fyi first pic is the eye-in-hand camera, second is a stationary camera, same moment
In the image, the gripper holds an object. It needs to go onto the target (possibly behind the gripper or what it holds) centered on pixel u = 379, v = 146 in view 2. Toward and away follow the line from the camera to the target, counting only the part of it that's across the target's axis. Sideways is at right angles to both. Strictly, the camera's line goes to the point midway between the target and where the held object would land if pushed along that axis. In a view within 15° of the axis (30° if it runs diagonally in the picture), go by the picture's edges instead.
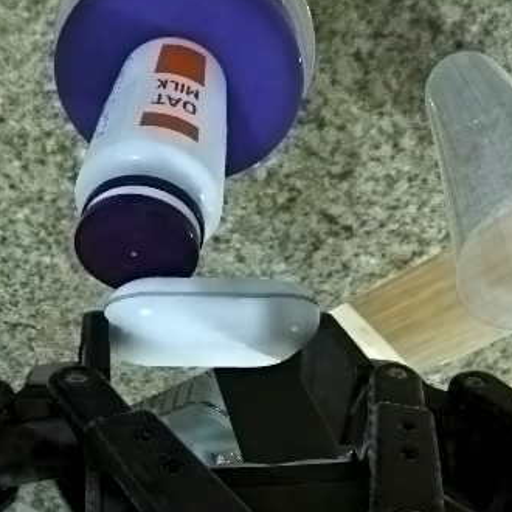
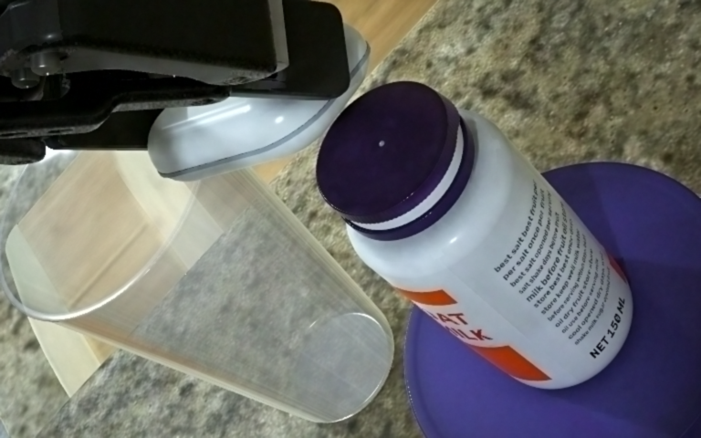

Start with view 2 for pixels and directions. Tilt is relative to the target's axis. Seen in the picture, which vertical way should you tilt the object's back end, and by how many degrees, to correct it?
Down, 12°
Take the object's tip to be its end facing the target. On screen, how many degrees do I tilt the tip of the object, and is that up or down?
12°, up
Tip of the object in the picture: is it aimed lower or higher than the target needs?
lower
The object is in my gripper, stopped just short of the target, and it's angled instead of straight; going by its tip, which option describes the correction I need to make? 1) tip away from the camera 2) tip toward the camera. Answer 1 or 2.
1
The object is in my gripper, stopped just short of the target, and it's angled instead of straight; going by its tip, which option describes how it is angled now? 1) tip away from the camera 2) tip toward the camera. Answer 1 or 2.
2
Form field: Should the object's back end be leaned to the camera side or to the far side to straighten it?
The back end should be leaned 22° to the camera side.
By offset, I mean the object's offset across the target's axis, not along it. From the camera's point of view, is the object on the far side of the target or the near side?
The far side
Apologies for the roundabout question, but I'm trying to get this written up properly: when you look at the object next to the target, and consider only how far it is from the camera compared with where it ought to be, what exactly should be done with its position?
Move it closer to the camera
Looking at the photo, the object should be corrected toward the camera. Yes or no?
Yes
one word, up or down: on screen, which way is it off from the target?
down
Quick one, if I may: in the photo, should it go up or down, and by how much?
Up, 14.3 mm
